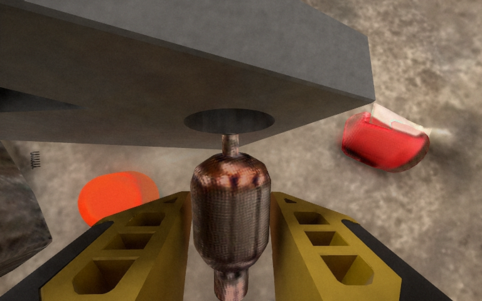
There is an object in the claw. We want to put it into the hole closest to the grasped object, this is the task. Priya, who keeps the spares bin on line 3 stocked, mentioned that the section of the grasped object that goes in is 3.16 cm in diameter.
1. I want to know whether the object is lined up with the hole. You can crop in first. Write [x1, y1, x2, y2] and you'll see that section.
[90, 41, 350, 301]
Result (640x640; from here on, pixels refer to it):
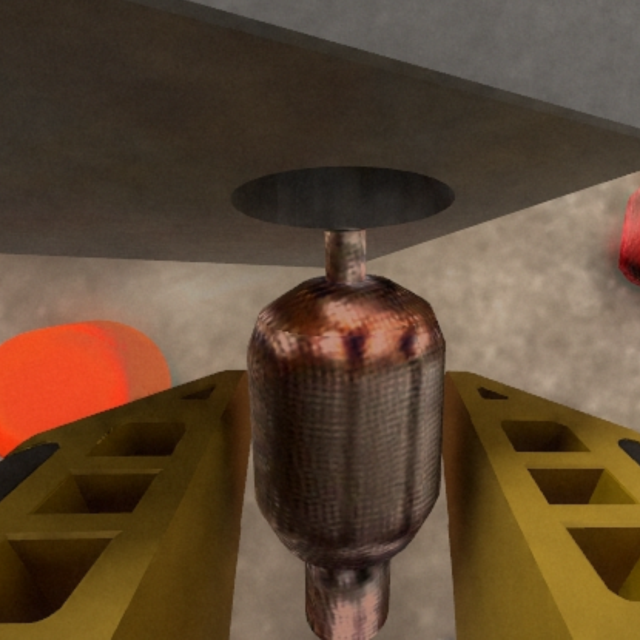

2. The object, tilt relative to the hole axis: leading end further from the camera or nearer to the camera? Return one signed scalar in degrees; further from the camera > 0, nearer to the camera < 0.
-20

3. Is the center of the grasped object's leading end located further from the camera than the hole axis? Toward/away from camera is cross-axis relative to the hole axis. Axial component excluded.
Yes

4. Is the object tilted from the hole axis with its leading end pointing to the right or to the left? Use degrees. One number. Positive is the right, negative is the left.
1

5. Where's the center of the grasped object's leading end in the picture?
(345, 229)

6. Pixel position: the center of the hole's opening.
(344, 204)

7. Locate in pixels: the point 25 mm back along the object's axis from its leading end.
(346, 367)

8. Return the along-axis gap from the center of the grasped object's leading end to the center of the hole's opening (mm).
2.3

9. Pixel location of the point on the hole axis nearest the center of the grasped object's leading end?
(344, 219)

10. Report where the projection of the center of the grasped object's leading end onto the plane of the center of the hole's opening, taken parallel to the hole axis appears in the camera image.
(345, 215)
